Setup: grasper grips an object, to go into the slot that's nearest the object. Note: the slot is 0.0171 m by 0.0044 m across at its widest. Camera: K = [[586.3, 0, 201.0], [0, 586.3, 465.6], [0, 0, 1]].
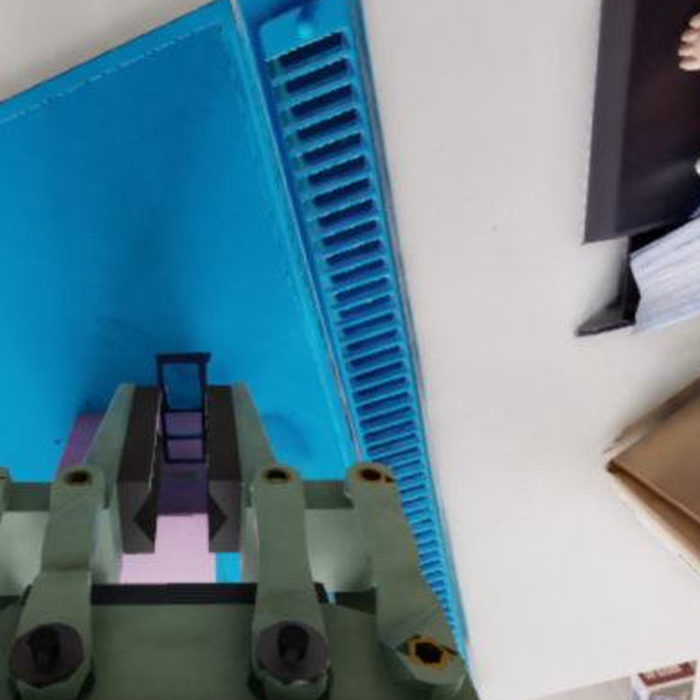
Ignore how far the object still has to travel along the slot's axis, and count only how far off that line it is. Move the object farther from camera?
Yes

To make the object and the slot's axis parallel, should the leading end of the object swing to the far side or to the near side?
Near side

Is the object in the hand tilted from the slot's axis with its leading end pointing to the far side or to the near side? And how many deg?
Far side, 4°

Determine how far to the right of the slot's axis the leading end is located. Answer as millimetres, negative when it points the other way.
+5.0

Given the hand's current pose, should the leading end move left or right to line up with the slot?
Left
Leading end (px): (186, 462)
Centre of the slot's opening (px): (171, 475)
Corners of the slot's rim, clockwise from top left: (145, 472), (197, 470), (197, 478), (144, 480)
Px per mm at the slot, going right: 3.1
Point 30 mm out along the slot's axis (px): (164, 391)
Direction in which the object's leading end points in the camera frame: [0.04, 0.80, 0.59]
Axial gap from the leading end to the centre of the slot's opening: 6.1 mm
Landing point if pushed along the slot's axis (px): (186, 478)
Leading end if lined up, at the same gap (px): (170, 459)
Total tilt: 4°
